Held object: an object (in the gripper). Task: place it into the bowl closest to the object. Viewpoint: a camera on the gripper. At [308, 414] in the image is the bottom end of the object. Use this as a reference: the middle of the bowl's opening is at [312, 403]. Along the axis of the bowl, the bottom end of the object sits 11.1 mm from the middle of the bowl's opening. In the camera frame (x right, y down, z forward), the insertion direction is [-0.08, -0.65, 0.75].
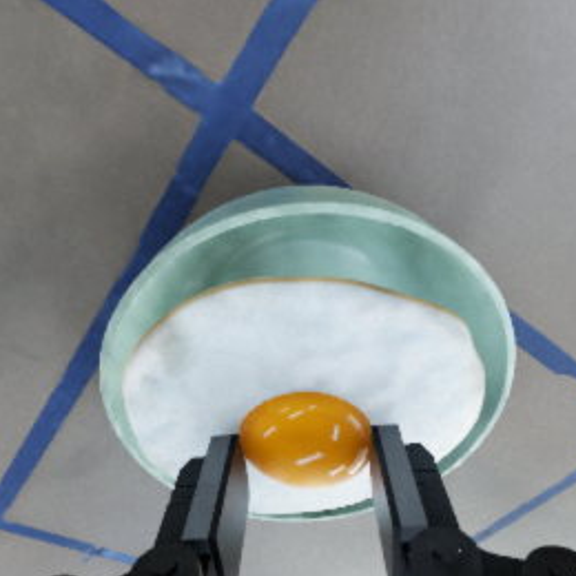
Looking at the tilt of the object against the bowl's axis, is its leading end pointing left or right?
Right

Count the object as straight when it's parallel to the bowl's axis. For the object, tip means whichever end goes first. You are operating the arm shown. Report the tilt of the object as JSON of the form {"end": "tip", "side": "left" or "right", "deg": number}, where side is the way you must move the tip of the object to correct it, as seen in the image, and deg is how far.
{"end": "tip", "side": "left", "deg": 2}

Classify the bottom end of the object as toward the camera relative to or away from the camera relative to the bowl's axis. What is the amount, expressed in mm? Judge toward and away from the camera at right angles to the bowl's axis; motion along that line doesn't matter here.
Toward, 6.5 mm

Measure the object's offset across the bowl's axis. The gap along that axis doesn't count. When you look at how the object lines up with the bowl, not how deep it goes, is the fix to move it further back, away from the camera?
Yes

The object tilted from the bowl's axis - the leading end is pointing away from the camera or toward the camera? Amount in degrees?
Toward, 7°

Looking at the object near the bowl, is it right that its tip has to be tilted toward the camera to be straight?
No

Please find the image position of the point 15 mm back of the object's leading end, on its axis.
[310, 460]

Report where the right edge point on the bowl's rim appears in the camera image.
[505, 384]

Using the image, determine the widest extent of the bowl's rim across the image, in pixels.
400 px

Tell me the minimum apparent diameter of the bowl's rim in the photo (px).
301 px

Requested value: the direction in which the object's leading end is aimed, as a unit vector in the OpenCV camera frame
[-0.05, -0.74, 0.67]

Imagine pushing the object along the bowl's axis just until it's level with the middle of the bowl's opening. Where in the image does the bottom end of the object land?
[305, 387]

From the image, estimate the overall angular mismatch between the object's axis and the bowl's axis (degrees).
7°
